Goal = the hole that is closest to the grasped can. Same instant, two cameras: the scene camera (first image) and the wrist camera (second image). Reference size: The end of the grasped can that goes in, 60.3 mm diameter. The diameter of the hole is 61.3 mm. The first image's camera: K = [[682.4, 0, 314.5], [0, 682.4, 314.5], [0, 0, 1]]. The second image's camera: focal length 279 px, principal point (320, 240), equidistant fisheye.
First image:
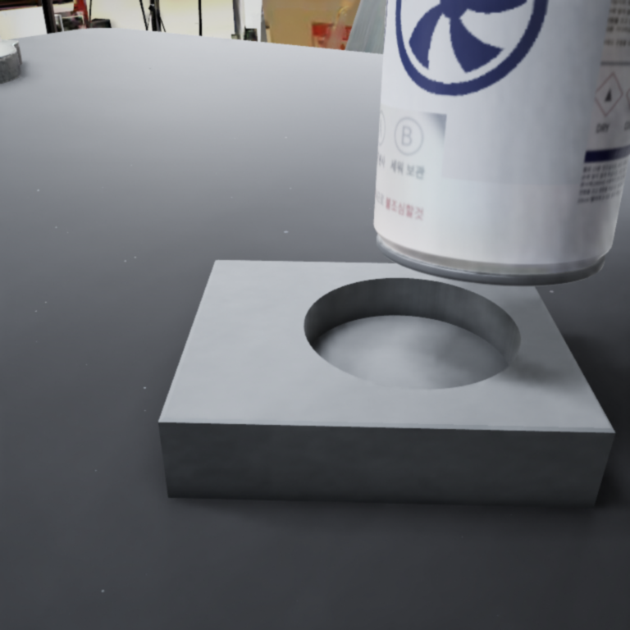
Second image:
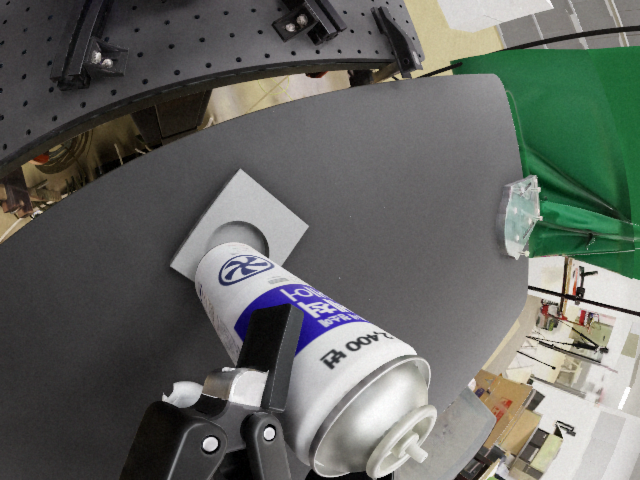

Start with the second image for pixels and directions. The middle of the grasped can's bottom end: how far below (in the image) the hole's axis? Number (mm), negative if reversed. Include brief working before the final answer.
Leading end at (229, 277), hole at (237, 255)
Gap along the axis ≈ 24.8 mm
Pushed straight in, it lands at (224, 270)
Its miss has a component of 13.9 px toward the bottom of the picture
Scale that way ≈ 1.09 px/mm
Offset = 13.9 / 1.09 = 12.8 mm
Answer: 12.8
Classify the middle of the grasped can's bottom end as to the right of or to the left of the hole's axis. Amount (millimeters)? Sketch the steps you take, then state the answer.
Leading end at (229, 277), hole at (237, 255)
Gap along the axis ≈ 24.8 mm
Pushed straight in, it lands at (224, 270)
Its miss has a component of 13.7 px left
Scale that way ≈ 1.08 px/mm
Offset = 13.7 / 1.08 = 12.7 mm
Answer: Left, 12.7 mm
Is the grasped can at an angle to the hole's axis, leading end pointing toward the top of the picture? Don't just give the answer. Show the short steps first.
Leading end at (229, 277)
50 mm back along its center line: (251, 301)
If it were straight, that would be at (244, 296)
The difference has a component of 6.6 px toward the bottom of the picture
At about 1.43 px/mm, that's 6.6 / 1.43 = 4.6 mm
Its back end leans asin(4.6 / 50) = 5° that way, so its leading end points toward the top of the picture
Answer: Yes
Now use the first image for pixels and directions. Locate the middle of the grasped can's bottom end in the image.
(486, 250)
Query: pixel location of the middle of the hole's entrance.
(410, 325)
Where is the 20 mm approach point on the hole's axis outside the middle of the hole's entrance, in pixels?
(416, 262)
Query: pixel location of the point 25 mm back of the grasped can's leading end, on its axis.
(497, 155)
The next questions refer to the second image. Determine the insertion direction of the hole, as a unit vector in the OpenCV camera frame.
[-0.48, -0.13, 0.87]
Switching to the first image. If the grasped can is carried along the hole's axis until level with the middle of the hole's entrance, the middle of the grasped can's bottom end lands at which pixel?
(474, 330)
